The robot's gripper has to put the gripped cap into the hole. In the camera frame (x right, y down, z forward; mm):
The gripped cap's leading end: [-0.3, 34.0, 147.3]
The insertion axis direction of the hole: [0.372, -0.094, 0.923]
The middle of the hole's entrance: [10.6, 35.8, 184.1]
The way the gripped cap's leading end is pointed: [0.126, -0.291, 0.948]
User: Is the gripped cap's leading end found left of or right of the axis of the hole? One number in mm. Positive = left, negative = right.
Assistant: -3.5

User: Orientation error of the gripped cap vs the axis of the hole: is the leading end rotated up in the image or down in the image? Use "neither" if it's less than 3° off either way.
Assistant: Up

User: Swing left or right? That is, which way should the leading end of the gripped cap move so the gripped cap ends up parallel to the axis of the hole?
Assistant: Right

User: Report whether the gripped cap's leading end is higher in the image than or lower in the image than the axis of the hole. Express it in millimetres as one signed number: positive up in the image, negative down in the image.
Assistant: 5.6
